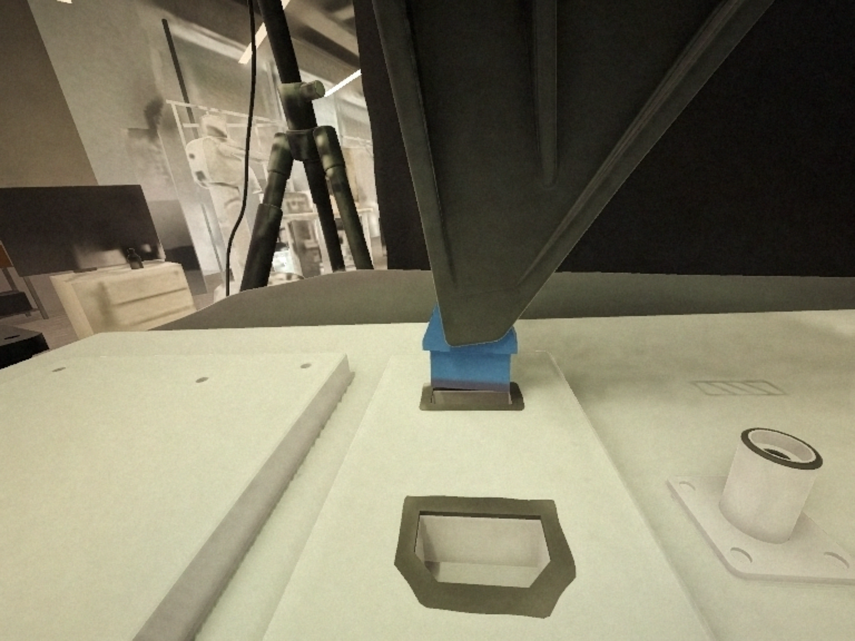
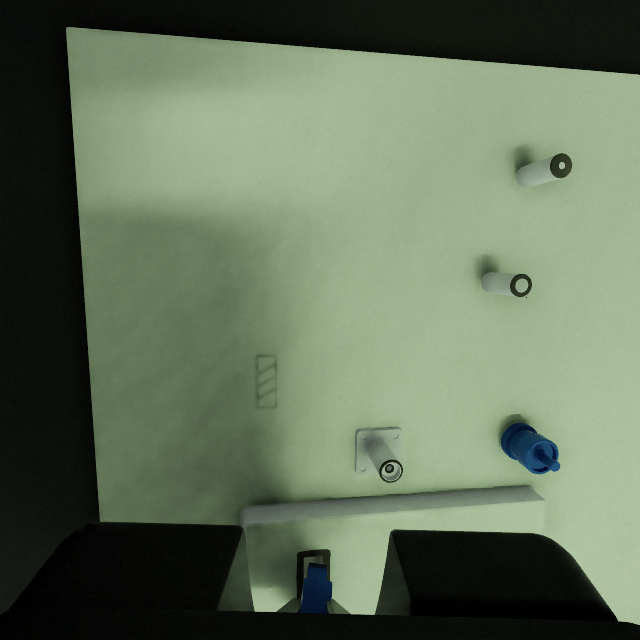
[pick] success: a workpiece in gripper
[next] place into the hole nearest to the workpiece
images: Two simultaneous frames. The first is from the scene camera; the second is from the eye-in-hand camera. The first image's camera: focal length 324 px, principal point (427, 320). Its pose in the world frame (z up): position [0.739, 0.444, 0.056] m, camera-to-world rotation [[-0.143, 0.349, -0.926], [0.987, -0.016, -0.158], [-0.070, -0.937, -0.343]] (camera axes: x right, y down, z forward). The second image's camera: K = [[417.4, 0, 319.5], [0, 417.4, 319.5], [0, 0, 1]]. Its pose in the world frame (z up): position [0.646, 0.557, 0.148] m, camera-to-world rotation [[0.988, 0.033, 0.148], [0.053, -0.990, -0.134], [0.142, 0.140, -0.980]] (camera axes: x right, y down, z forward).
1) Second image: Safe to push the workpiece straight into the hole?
Not yet. Swing the workpiece's rear end 9° right and 3° farther from the camera, pivoting on its leading end. Turn it 8° counterclockwise, as seen from its rear end. Then push it straight in.

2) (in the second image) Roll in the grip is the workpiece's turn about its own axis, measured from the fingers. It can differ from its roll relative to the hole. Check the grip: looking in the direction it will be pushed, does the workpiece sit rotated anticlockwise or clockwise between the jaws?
It sits rotated clockwise between the jaws.

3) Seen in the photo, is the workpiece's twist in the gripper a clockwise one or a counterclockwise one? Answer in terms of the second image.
It's a clockwise twist.

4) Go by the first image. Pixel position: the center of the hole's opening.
(470, 395)

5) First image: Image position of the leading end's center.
(470, 384)

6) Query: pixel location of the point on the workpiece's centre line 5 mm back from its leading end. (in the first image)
(470, 364)

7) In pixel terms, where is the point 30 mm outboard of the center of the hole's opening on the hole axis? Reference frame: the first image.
(467, 275)

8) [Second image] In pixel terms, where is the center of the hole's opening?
(313, 580)

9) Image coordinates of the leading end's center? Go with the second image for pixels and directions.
(314, 586)

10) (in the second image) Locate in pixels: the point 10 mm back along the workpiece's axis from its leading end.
(313, 609)

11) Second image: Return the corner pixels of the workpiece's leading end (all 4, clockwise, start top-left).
(308, 562), (327, 564), (319, 611), (301, 608)

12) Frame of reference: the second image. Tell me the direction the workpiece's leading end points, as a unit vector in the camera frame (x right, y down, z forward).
[0.01, -0.12, 0.99]

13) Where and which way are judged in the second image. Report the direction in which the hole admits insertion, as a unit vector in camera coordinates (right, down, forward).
[-0.14, -0.14, 0.98]

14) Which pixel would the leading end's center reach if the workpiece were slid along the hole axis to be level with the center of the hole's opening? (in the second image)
(313, 580)

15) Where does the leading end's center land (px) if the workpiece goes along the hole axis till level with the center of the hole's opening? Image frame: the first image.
(471, 395)

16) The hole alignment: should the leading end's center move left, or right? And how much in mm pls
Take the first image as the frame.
Left, 0.1 mm
